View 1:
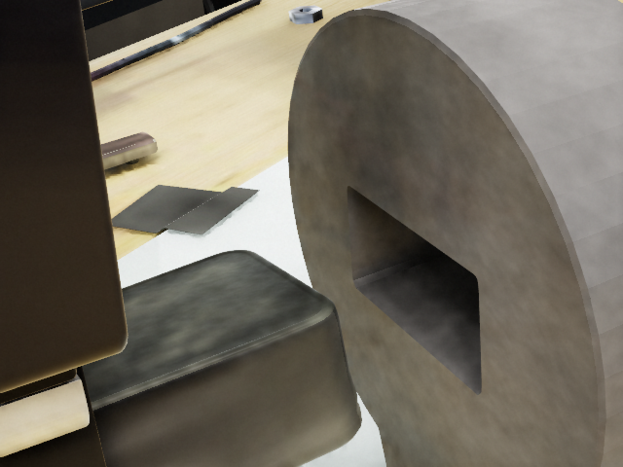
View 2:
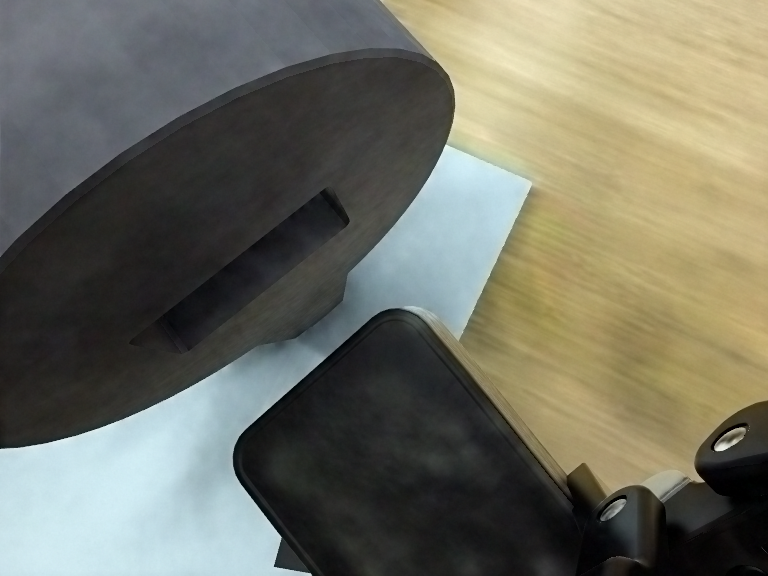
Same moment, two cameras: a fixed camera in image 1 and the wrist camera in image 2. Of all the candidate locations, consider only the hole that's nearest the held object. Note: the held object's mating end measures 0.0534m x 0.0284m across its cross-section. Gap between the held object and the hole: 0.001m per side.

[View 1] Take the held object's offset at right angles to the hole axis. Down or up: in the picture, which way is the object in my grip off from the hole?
down
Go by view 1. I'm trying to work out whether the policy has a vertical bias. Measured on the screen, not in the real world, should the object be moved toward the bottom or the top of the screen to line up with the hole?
Top
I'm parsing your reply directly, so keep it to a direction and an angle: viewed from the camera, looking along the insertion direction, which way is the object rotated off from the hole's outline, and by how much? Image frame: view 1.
counterclockwise 10°
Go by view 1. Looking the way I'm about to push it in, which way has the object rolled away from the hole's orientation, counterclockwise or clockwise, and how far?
Counterclockwise, 10°.
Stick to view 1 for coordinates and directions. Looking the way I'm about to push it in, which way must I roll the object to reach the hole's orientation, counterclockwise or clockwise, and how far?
Clockwise, 10°.
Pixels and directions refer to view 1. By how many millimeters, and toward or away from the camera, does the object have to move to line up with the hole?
0.7 mm toward the camera.
